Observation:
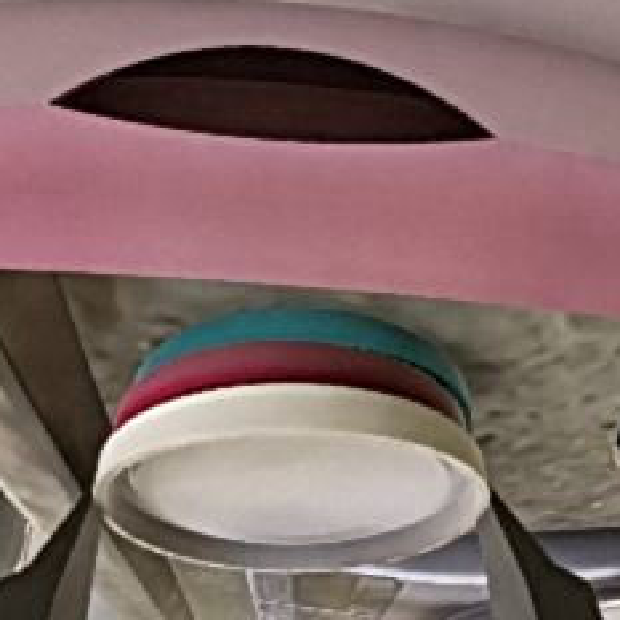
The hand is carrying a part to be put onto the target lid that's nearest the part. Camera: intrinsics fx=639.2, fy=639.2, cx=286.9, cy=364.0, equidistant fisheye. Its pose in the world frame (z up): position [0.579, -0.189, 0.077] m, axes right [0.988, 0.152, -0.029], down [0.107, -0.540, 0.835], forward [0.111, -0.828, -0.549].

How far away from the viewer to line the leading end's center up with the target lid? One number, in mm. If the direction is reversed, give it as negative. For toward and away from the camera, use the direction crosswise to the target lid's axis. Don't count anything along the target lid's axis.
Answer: 7.6

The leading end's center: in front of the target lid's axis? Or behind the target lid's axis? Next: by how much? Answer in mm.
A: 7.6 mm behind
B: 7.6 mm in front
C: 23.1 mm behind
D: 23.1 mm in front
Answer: B

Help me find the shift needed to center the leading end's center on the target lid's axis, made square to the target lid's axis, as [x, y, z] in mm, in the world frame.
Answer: [0.6, -7.6, 0.0]

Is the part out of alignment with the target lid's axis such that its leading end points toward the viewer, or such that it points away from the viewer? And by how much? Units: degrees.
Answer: 1 deg away

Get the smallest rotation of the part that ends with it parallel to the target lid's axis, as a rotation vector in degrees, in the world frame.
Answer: [1, -1, 0]

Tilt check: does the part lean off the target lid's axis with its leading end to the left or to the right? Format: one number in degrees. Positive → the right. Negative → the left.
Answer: -1

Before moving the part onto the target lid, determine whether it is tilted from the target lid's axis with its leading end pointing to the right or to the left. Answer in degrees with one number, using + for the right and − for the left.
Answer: -1

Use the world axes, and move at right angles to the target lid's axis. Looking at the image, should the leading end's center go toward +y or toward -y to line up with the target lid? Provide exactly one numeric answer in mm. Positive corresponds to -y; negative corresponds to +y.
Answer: 7.6
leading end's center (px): (291, 482)
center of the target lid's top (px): (289, 473)
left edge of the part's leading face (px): (106, 478)
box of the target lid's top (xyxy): [111, 378, 469, 530]
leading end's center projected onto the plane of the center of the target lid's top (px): (292, 459)
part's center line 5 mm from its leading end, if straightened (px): (291, 504)
